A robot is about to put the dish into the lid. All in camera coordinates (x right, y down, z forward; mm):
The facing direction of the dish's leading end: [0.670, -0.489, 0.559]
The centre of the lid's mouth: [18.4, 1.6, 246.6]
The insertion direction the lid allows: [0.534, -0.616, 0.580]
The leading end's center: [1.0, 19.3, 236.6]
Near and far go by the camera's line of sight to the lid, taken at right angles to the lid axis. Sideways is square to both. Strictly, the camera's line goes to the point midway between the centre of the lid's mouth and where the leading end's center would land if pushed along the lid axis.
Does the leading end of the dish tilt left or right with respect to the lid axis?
right
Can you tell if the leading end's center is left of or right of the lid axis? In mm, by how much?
2 mm left
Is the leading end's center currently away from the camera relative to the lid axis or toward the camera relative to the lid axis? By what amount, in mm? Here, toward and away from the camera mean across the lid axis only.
6 mm away
